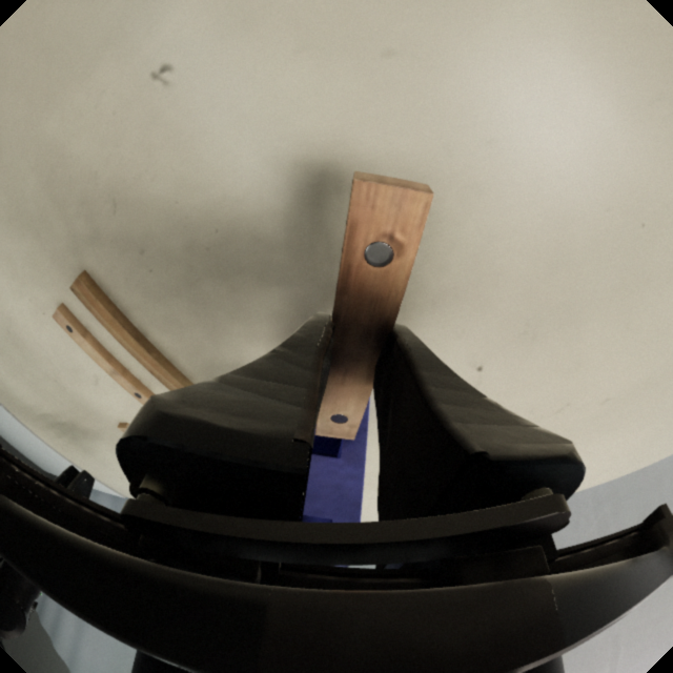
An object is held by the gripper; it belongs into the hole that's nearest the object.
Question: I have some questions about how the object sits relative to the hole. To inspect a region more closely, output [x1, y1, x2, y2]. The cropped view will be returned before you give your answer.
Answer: [220, 310, 400, 490]
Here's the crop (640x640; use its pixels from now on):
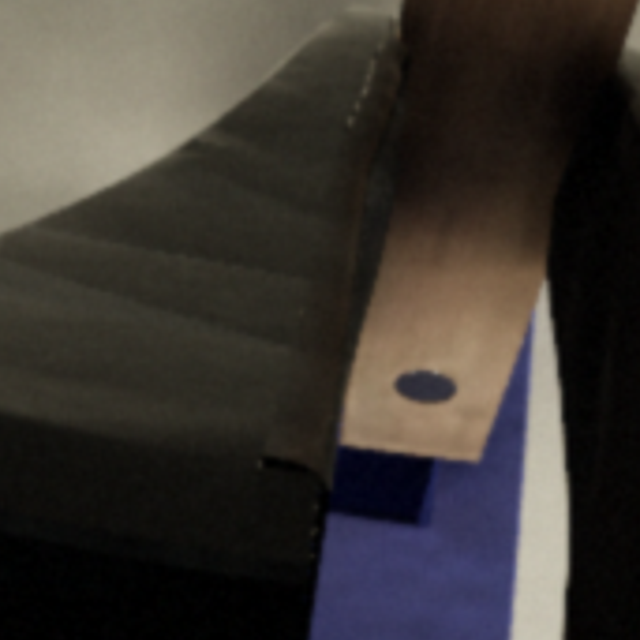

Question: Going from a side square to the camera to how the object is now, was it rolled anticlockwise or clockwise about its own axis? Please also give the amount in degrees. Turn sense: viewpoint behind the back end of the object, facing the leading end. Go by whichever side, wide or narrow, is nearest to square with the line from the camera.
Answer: anticlockwise, 6.8°

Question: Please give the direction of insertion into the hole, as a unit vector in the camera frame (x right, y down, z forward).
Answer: [-0.11, 0.72, 0.69]

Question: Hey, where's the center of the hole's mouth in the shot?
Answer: (343, 468)

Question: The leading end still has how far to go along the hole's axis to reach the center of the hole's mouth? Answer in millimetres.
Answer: 2 mm

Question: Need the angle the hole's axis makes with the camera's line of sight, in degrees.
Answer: 26.9°

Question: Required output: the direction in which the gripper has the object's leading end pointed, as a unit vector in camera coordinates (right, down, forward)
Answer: [-0.12, 0.71, 0.69]

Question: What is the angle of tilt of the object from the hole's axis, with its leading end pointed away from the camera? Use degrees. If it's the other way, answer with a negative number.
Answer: 0.2

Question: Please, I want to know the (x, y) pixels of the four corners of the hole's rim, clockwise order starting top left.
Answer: (261, 410), (441, 439), (430, 528), (241, 496)

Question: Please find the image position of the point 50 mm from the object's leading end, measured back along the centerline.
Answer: (471, 171)

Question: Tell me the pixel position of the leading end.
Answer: (411, 430)

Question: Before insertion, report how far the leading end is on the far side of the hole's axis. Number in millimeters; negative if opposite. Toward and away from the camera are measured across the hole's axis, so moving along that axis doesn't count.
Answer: 6

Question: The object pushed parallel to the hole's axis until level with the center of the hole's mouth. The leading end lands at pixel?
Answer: (409, 437)

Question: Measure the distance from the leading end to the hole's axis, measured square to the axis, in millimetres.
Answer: 10 mm
